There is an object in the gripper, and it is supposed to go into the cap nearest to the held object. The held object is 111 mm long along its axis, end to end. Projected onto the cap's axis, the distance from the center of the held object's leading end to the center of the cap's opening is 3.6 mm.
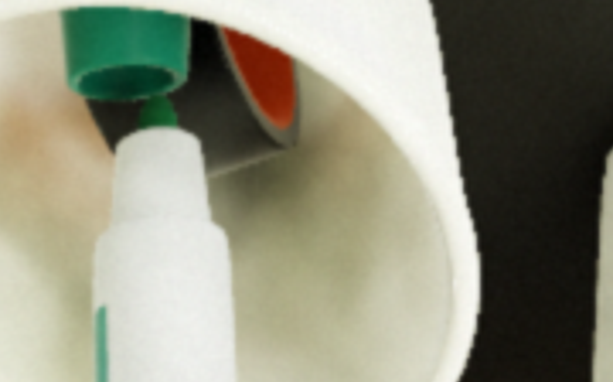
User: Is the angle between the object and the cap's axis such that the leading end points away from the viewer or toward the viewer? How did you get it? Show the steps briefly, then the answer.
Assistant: If it were straight, the object would be seen about 72° from end-on
It's seen about 60° from end-on
Its rear end leans 72 - 60 = 12° toward the viewer, so its leading end points away from the viewer
Final answer: away

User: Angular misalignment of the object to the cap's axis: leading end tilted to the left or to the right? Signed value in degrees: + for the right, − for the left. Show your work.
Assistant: Leading end at (156, 99)
30 mm back along its center line: (162, 306)
If it were straight, that would be at (156, 320)
The difference has a component of 5.1 px to the right
At about 7.69 px/mm, that's 5.1 / 7.69 = 0.7 mm
Its rear end leans asin(0.7 / 30) = 1° that way, so its leading end points to the left
Final answer: -1
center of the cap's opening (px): (126, 82)
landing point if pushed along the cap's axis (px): (156, 74)
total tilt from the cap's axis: 12°
